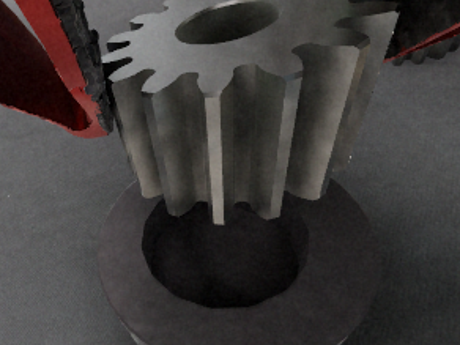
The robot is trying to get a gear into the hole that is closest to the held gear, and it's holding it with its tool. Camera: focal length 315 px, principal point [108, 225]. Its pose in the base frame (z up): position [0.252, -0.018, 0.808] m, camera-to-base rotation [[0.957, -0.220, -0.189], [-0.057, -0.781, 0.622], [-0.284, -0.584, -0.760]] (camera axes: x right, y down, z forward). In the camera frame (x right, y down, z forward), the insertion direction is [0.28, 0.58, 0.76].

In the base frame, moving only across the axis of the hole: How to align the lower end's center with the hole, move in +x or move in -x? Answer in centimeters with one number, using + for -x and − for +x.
0.32
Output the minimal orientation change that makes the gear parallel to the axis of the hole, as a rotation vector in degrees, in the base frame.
[3, 0, 0]
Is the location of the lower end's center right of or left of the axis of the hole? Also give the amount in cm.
0.24 cm right
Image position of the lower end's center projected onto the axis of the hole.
[215, 161]
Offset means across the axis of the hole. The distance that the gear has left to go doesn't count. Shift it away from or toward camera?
Toward
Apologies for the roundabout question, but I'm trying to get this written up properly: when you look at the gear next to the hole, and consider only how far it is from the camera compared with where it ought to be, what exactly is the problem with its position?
It's too far from the camera
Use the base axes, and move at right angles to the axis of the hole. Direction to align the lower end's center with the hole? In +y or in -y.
-y
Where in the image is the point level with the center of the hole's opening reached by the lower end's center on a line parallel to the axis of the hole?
[227, 224]
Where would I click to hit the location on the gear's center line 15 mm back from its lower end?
[226, 82]
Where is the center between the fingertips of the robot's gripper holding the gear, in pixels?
[217, 102]
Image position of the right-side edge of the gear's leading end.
[346, 137]
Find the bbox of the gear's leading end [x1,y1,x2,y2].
[131, 94, 347, 226]
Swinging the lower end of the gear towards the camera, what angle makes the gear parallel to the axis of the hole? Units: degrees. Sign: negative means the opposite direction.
-3
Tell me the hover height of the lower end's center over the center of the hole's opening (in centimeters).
2.73
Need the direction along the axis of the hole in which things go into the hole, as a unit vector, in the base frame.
[0.00, 0.00, -1.00]
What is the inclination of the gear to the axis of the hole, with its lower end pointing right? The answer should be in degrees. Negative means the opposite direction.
1
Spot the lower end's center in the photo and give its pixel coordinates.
[227, 149]
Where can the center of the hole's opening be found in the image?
[218, 233]
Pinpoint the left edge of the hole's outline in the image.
[141, 234]
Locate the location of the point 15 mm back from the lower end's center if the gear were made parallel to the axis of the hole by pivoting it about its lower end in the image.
[228, 84]
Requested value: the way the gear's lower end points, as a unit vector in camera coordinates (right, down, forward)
[0.29, 0.63, 0.72]
